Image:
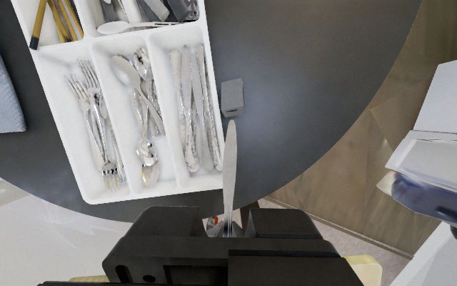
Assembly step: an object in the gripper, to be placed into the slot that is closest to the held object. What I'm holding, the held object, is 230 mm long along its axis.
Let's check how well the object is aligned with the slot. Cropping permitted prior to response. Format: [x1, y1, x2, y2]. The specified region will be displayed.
[190, 70, 290, 170]
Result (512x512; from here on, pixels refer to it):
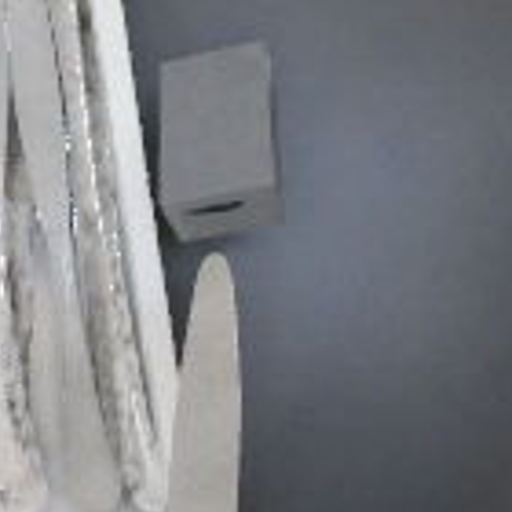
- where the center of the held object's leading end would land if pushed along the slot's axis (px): [213, 198]
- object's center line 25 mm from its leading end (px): [211, 333]
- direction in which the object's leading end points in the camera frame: [0.04, -0.93, 0.37]
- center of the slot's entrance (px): [212, 209]
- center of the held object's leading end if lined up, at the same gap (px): [214, 264]
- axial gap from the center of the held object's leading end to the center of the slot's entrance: 19 mm
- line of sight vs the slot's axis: 55°
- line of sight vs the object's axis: 58°
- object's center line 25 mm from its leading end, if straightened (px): [217, 334]
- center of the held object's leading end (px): [214, 253]
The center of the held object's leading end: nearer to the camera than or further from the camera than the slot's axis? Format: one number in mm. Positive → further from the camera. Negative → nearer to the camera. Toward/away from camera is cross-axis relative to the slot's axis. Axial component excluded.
-6
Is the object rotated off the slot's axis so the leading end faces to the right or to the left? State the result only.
right
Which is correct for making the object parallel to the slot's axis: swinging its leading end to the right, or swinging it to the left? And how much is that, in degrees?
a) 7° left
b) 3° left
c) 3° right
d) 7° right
b
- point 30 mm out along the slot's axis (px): [215, 298]
